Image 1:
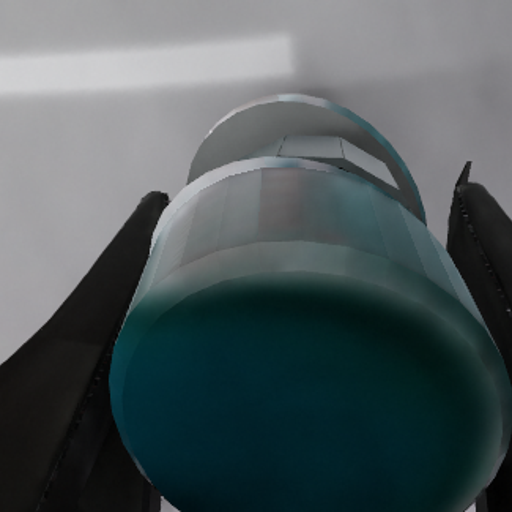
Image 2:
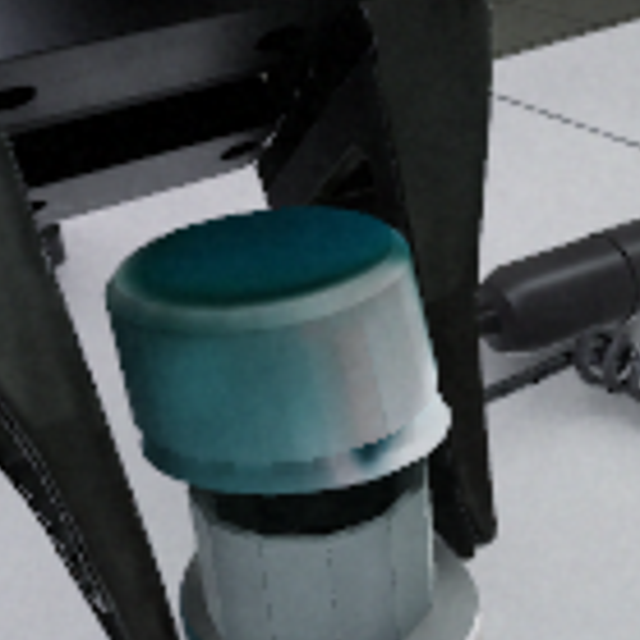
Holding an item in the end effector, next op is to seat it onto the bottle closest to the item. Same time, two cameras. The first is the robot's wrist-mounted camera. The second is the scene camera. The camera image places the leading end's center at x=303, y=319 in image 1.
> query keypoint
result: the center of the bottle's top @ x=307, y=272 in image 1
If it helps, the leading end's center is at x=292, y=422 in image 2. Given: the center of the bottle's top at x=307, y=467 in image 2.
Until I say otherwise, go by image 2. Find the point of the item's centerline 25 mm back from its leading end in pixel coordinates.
x=261, y=240
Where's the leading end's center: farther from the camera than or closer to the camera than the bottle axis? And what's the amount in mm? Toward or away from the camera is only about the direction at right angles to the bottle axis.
farther, 4.5 mm
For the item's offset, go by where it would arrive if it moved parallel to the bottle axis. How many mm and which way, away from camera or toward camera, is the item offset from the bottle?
4.5 mm away from the camera.
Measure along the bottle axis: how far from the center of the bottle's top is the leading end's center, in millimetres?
4.2 mm
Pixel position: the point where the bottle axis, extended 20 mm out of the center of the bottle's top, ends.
x=292, y=333
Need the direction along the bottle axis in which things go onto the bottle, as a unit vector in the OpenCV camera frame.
[0.07, 0.89, 0.44]
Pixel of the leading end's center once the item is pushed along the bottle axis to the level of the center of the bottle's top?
x=295, y=449
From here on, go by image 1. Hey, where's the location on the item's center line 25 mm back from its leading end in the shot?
x=291, y=461
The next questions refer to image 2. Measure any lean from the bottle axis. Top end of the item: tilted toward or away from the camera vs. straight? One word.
away
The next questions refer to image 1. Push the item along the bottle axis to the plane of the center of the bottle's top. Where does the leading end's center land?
x=304, y=306
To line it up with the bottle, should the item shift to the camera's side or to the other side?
the camera's side
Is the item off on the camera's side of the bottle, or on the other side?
the other side
